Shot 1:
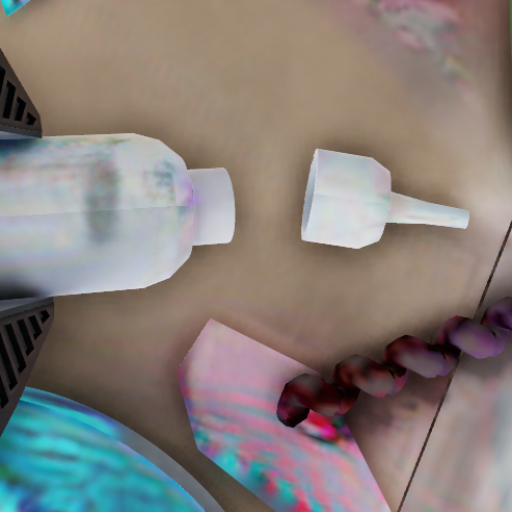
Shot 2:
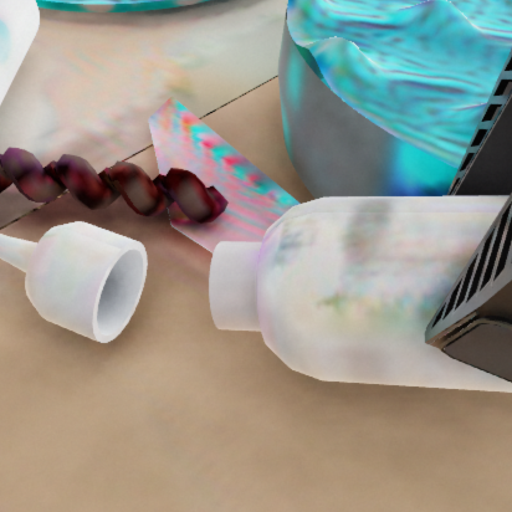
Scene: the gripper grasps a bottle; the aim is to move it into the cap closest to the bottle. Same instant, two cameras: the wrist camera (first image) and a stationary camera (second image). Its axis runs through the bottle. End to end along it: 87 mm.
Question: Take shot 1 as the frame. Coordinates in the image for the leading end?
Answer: (225,205)

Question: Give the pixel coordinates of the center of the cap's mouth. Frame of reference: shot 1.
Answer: (309,194)

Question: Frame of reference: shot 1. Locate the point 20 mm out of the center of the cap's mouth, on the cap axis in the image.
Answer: (216,179)

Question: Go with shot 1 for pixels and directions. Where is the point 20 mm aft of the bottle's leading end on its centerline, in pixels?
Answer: (127,211)

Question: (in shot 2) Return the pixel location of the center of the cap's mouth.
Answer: (120,292)

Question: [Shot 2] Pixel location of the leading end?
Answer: (221,285)

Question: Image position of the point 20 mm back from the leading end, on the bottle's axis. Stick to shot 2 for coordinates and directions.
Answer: (336,288)

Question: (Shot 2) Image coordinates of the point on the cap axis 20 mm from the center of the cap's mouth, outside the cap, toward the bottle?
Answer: (219,330)

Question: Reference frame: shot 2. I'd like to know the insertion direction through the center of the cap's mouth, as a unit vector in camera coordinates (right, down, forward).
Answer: [-0.85, -0.29, 0.45]

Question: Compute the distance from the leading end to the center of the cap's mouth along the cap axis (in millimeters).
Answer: 17.5

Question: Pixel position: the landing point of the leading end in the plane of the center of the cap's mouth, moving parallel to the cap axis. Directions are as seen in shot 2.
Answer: (135,254)

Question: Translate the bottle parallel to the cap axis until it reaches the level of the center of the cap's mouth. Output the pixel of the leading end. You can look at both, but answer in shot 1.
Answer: (308,218)

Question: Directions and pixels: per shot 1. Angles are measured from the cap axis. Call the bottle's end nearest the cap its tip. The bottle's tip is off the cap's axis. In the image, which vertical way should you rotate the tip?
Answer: Down

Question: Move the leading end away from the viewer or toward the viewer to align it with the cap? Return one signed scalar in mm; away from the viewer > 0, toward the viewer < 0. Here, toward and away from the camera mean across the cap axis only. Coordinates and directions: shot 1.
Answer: 5.6

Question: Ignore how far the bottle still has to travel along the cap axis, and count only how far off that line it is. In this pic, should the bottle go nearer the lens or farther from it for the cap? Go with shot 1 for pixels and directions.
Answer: Farther

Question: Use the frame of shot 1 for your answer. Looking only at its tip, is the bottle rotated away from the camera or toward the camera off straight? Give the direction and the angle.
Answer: Away from the camera, 13°

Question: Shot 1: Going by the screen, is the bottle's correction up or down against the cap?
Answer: The correction is up on the screen.

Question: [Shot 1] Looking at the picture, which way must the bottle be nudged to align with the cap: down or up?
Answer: Up
